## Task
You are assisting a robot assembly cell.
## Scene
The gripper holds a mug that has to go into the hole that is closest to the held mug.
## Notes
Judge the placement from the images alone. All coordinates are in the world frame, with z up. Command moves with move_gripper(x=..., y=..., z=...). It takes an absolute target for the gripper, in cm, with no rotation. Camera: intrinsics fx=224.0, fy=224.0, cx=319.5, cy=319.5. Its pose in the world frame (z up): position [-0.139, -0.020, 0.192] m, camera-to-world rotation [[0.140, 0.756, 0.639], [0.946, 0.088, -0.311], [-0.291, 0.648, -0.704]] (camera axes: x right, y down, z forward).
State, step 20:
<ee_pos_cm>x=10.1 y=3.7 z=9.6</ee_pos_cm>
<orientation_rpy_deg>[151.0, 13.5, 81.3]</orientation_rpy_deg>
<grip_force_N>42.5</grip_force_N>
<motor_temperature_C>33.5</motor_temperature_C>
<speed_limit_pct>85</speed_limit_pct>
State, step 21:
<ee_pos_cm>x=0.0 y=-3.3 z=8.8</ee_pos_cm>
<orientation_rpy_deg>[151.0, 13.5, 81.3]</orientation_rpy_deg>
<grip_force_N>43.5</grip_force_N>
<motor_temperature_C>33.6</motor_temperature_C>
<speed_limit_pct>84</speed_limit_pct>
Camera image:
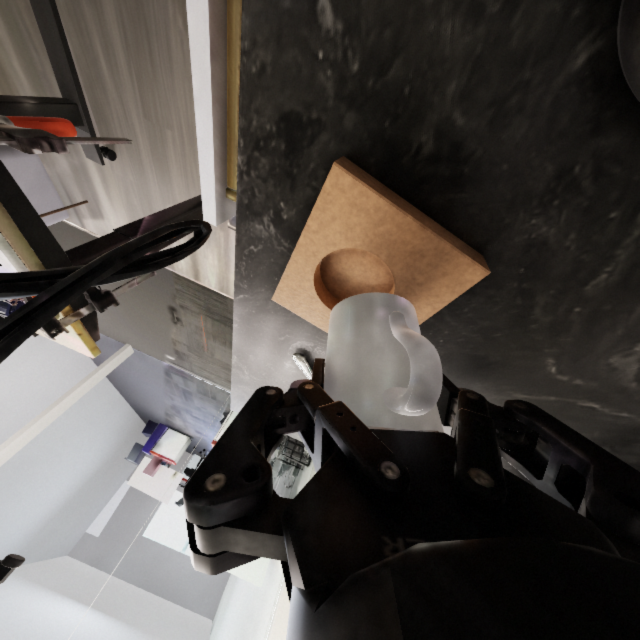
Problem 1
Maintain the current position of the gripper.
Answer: move_gripper(x=0.0, y=-3.3, z=8.8)

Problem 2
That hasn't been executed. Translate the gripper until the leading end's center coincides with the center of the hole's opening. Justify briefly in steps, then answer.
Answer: Now at x=0.0 y=-3.3 z=8.8
Move by x=-0.7 y=-2.0 z=-2.8
x: 0.0 - 0.7 = -0.7
y: -3.3 - 2.0 = -5.3
z: 8.8 - 2.8 = 6.0
Answer: move_gripper(x=-0.7, y=-5.3, z=6.0)
